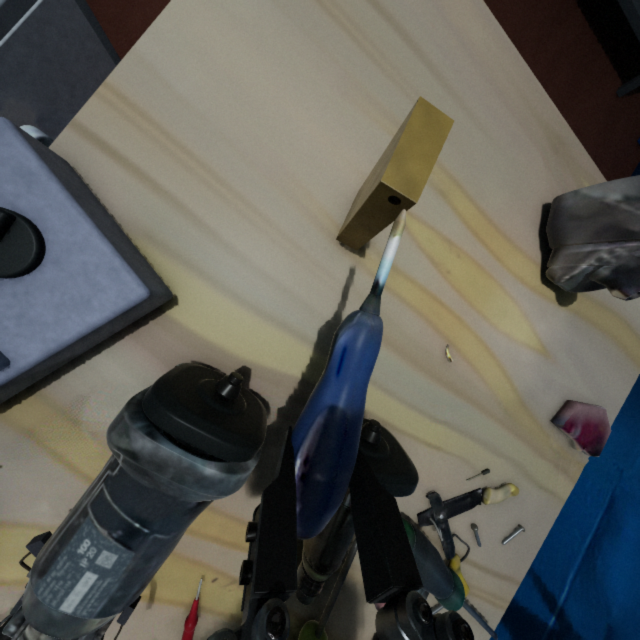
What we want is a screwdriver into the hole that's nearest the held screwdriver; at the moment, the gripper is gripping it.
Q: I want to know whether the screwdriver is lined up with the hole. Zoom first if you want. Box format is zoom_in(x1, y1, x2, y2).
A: zoom_in(370, 150, 490, 270)
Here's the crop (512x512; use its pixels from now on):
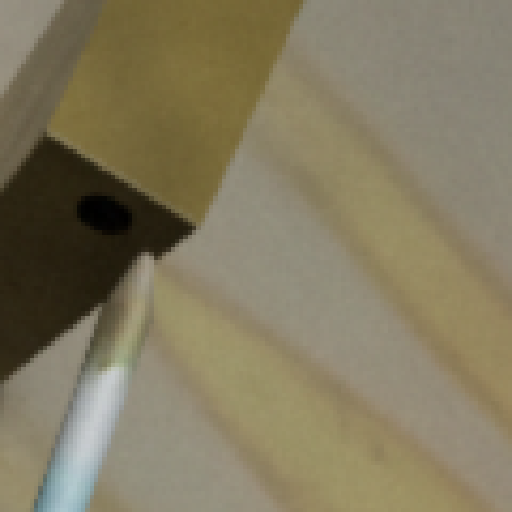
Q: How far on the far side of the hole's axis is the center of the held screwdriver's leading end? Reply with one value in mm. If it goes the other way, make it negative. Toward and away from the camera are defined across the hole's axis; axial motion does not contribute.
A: -8
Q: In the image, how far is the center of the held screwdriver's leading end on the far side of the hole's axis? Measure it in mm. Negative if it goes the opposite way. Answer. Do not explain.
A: -8
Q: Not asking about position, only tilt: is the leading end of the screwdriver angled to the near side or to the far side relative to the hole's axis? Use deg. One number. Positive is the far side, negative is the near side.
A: -9
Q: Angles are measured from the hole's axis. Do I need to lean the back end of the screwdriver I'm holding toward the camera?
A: Yes.
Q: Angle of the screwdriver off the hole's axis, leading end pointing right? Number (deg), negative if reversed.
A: -7
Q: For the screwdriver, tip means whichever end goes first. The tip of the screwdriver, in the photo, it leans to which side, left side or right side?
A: left
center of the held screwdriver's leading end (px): (146, 254)
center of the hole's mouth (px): (103, 214)
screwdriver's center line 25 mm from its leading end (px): (74, 481)
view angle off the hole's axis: 56°
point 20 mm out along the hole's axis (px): (33, 367)
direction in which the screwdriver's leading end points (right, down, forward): [0.28, -0.95, -0.11]
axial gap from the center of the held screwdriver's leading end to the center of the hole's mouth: 8 mm
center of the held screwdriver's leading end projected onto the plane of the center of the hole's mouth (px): (175, 191)
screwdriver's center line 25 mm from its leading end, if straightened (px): (51, 462)
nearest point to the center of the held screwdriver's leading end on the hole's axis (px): (76, 273)
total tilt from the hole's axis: 12°
